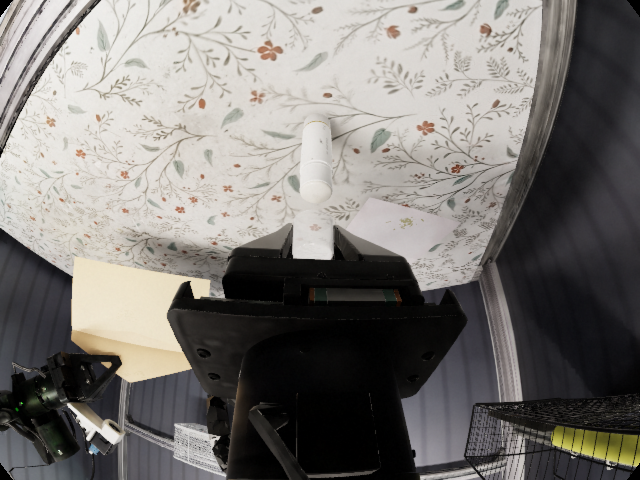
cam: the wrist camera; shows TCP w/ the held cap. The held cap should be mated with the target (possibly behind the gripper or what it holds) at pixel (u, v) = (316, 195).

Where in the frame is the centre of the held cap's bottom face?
(313, 221)
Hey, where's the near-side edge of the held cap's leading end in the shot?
(313, 209)
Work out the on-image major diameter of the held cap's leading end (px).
40 px
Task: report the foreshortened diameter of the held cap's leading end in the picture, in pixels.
23 px
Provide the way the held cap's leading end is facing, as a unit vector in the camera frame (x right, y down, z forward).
[0.00, -0.84, 0.54]
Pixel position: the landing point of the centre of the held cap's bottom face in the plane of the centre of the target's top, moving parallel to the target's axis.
(313, 195)
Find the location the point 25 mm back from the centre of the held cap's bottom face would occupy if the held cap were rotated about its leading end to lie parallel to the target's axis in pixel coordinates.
(312, 255)
